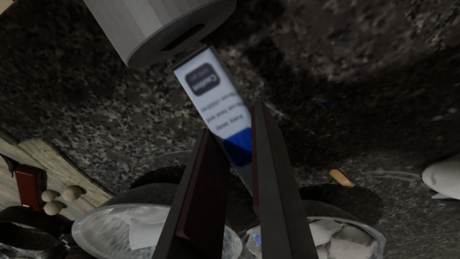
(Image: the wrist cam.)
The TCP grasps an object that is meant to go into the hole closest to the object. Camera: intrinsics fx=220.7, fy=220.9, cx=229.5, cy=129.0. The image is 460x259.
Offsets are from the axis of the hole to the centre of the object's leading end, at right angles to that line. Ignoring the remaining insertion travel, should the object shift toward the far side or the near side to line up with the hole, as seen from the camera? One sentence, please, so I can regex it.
It should shift toward the far side.
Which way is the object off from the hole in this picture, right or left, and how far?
Left, 1 mm
